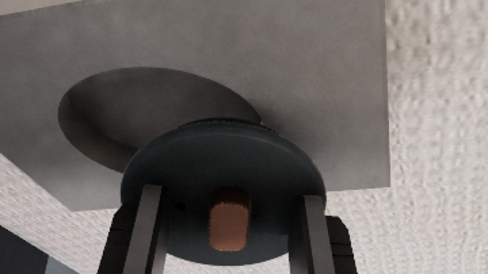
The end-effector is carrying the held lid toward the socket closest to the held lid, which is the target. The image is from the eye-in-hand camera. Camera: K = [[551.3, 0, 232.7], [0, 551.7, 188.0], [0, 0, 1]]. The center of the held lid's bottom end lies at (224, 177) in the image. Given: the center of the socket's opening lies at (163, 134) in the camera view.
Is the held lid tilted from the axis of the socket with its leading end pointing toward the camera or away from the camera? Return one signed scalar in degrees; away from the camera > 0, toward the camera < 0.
16

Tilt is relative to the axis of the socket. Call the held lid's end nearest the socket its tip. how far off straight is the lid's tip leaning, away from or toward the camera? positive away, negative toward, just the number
+16°

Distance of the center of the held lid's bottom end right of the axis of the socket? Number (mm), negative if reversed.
20.1

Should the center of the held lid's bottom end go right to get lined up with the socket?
no

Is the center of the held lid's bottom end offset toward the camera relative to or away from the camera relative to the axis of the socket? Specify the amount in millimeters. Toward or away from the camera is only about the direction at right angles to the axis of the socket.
5.6 mm away

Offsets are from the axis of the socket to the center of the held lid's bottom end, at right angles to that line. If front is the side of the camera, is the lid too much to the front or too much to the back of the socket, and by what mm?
Too much to the back, 5.6 mm.

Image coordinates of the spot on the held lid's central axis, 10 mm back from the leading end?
(223, 201)

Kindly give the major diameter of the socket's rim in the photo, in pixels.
209

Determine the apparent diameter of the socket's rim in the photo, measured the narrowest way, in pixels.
112

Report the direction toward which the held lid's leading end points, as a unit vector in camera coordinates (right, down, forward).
[0.03, -0.73, 0.68]

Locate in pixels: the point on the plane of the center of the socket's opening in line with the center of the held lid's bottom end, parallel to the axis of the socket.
(226, 149)

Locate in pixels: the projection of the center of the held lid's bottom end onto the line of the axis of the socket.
(159, 162)

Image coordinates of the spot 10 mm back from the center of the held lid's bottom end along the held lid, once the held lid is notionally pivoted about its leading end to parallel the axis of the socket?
(222, 206)
